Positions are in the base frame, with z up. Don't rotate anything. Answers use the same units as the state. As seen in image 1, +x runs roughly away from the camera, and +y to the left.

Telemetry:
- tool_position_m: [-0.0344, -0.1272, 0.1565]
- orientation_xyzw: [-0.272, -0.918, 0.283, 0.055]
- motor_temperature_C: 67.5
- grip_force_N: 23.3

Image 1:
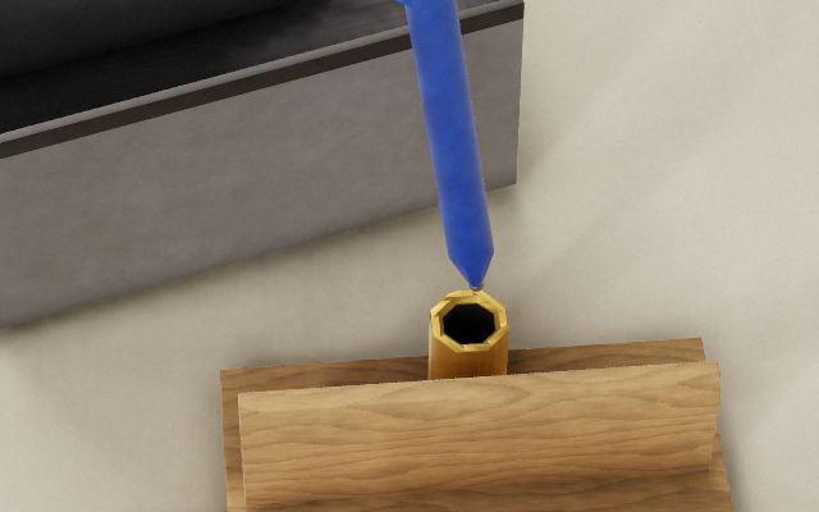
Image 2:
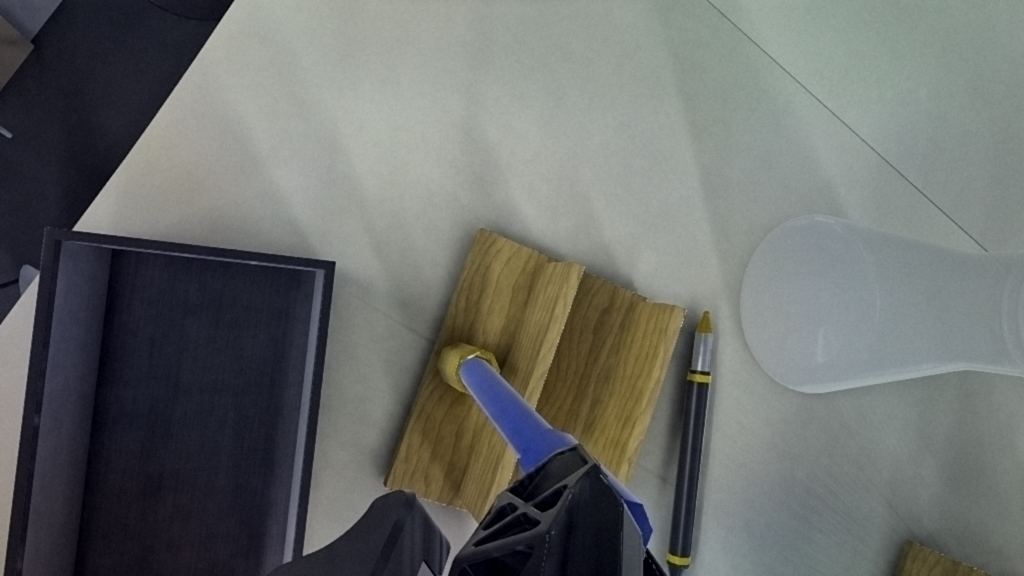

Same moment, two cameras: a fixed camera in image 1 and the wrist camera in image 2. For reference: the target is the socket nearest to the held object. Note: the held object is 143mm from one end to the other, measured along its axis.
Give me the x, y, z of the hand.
[-0.0344, -0.1272, 0.1565]
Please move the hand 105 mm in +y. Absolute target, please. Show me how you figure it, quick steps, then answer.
Now at [-0.0344, -0.1272, 0.1565]
Move by [0.0000, 0.1050, 0.0000]
x: -0.0344 + 0.0000 = -0.0344
y: -0.1272 + 0.1050 = -0.0222
z: 0.1565 + 0.0000 = 0.1565
So: [-0.0344, -0.0222, 0.1565]
